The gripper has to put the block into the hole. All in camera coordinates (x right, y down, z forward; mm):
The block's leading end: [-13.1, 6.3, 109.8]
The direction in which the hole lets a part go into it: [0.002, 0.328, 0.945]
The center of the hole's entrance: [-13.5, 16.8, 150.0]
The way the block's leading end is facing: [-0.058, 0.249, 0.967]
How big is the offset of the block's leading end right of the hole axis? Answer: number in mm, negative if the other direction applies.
+0.5
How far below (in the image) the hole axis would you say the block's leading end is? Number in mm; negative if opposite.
+3.3
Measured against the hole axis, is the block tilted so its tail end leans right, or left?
Right
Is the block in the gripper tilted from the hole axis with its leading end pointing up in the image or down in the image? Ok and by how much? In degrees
Up, 5 deg
